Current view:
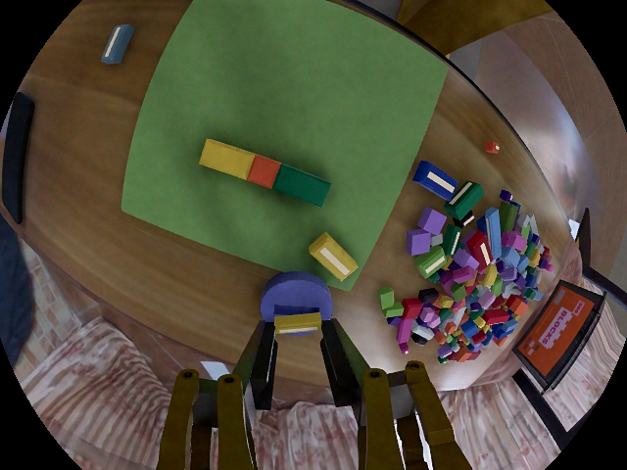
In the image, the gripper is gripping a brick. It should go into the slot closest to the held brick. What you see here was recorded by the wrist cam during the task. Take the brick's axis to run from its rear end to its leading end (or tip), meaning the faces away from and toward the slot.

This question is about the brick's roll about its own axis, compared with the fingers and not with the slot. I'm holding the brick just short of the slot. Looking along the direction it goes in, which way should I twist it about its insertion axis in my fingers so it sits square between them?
Clockwise

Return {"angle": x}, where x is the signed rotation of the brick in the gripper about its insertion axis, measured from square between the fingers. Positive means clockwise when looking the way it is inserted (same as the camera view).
{"angle": -5.1}

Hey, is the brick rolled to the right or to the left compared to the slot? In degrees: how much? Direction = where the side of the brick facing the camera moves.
11.8 degrees left

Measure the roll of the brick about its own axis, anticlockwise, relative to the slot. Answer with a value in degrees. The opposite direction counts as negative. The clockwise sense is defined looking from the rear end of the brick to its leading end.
11.8

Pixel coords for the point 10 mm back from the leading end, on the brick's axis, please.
(298, 328)

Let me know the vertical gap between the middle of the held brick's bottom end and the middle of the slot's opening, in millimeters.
6.1

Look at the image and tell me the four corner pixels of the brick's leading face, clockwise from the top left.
(274, 316), (320, 312), (320, 320), (276, 324)

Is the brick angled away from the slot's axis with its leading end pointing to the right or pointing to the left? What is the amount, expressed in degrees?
0.2 degrees right

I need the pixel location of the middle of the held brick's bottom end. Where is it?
(298, 318)

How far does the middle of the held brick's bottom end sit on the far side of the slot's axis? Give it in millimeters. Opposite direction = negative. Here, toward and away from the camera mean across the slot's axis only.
2.2

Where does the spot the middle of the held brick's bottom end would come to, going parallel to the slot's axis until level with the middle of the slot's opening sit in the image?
(297, 313)

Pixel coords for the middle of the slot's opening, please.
(296, 311)

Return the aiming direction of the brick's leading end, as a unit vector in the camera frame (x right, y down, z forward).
[-0.08, -0.33, 0.94]

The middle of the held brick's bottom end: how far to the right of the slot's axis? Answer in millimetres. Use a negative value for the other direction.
0.8
